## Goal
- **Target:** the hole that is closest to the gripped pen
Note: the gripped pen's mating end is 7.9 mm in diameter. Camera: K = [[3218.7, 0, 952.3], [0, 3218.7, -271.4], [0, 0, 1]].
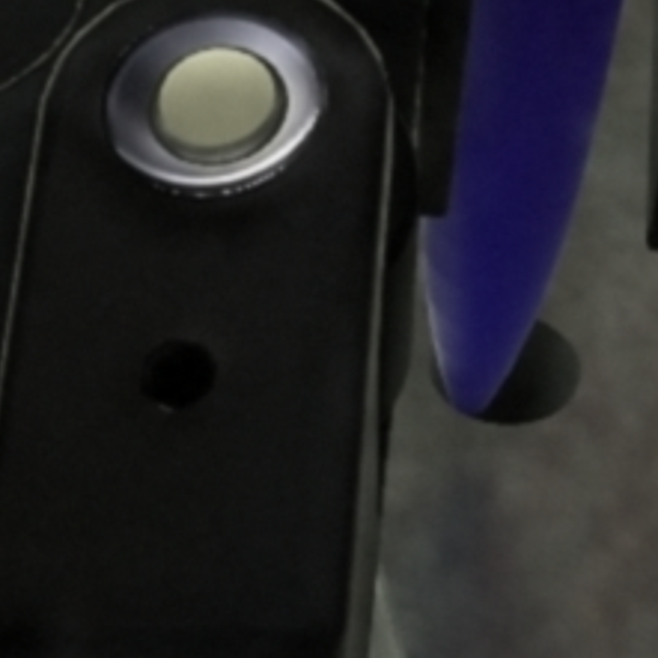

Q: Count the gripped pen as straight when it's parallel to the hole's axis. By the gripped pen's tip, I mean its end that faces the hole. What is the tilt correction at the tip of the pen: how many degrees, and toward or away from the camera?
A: 12.8° toward the camera
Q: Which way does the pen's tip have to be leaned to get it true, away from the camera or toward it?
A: Toward
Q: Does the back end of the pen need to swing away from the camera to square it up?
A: Yes
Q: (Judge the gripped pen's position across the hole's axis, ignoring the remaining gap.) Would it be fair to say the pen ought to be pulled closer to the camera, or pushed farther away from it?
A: pushed
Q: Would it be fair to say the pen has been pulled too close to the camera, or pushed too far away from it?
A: pulled
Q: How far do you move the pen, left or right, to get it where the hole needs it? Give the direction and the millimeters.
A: 2 mm right
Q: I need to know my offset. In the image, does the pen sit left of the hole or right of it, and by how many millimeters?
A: Left of it, 2 mm
